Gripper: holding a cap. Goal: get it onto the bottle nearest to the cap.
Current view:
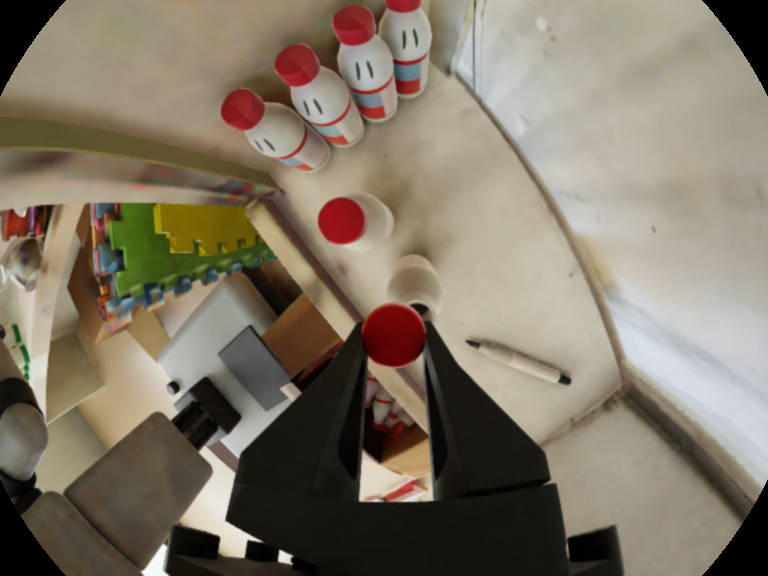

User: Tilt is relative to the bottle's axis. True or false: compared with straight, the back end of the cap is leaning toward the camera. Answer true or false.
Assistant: true
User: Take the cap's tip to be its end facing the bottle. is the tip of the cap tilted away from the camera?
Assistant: yes
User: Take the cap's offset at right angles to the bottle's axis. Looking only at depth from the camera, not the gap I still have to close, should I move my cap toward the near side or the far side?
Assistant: Toward the far side.
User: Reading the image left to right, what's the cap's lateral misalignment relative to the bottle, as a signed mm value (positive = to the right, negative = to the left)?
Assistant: -10.3 mm
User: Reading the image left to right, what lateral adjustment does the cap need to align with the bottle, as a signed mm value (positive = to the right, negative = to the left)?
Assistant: +10.3 mm
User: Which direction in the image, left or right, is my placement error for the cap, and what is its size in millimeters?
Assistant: Left, 10.3 mm
